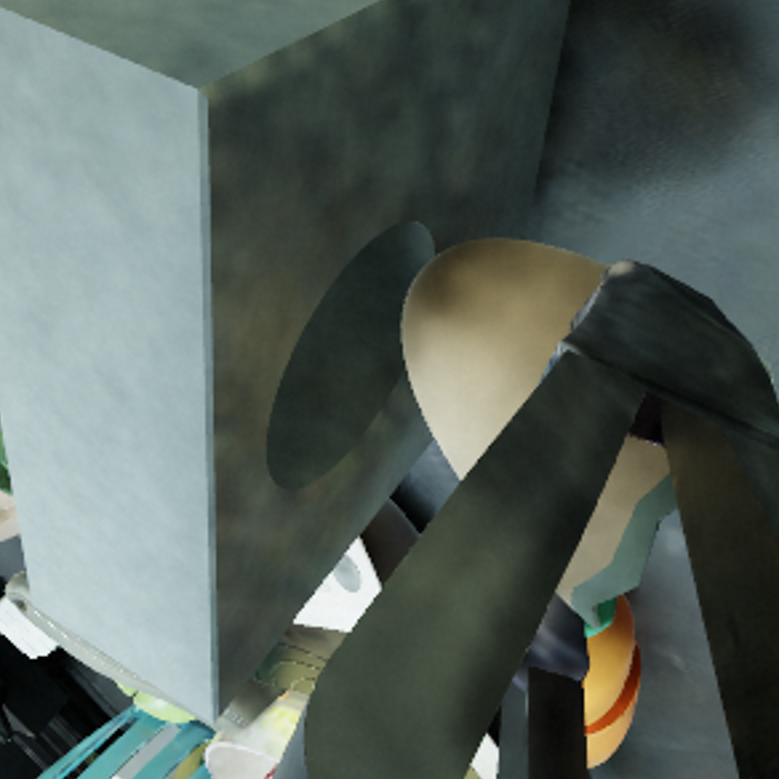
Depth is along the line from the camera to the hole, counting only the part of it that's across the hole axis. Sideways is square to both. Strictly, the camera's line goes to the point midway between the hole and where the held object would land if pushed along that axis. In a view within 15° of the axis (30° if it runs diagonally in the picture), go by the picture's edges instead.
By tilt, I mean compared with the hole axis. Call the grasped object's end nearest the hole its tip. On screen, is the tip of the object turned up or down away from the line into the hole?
up
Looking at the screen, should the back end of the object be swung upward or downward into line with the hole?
upward
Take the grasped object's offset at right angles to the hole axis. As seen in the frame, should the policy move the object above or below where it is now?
Below
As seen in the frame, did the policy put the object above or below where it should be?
Above
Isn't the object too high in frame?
Yes
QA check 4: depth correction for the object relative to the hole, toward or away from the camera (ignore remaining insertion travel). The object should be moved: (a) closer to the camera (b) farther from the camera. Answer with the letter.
a
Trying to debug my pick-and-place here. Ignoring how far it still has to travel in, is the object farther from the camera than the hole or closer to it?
Farther
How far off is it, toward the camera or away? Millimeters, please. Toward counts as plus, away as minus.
-3.0 mm
